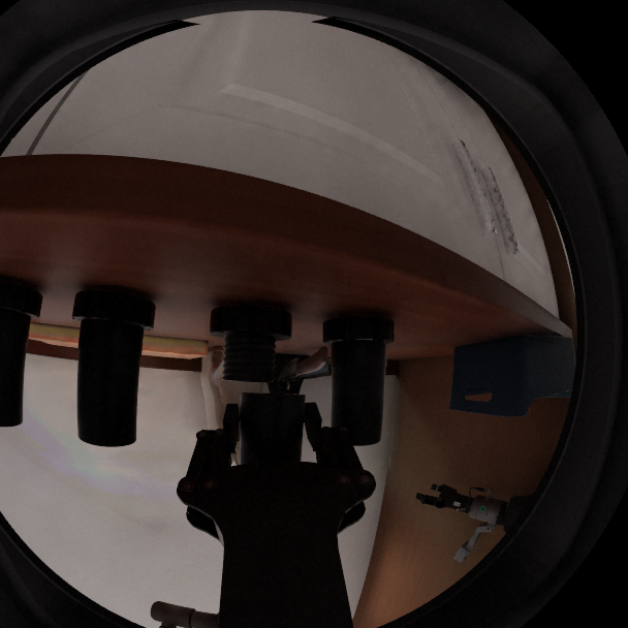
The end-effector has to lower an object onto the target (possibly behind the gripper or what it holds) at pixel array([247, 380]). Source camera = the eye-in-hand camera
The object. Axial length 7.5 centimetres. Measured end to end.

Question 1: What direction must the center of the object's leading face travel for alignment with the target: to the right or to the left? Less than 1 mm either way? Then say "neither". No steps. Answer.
left
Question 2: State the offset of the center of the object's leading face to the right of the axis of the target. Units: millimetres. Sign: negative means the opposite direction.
17.1
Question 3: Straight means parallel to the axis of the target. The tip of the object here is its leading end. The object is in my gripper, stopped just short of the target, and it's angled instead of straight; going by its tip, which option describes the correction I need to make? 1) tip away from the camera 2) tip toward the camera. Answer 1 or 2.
2
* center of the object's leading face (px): [272, 393]
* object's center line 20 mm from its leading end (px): [271, 423]
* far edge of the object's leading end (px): [271, 393]
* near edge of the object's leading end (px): [274, 394]
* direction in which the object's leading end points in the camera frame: [0.04, -0.97, 0.25]
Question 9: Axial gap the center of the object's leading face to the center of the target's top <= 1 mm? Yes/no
no
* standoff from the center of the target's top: 8.0 mm
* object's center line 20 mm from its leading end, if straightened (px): [271, 422]
